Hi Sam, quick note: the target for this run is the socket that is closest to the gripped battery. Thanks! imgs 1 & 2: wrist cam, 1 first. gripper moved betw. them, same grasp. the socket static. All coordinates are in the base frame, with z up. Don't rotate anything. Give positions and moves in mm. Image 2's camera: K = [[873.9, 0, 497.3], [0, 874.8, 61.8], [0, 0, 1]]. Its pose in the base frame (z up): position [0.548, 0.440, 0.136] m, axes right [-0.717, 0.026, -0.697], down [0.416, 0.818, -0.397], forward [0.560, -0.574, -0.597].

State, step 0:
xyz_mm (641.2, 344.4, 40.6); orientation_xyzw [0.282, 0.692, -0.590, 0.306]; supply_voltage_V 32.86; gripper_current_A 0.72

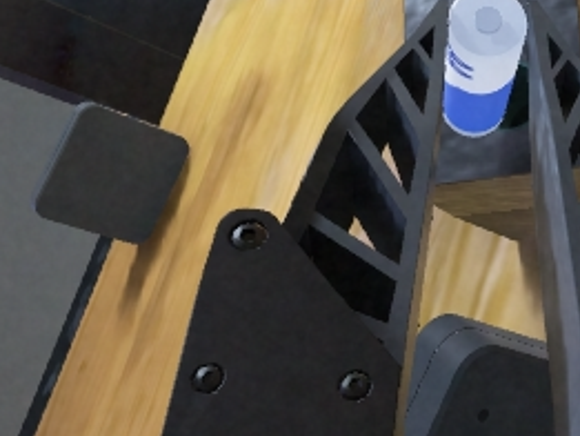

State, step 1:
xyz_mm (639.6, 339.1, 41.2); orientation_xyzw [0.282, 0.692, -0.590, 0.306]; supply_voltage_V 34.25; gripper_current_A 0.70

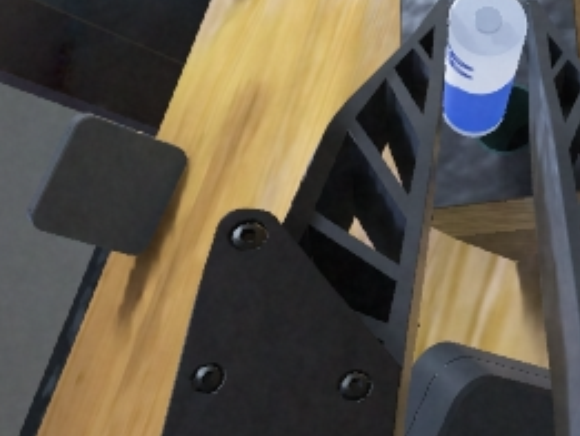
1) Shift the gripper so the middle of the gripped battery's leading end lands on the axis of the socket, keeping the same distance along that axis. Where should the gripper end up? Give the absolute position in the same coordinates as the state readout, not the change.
(634.4, 340.8, 38.0)
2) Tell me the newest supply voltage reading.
34.25 V
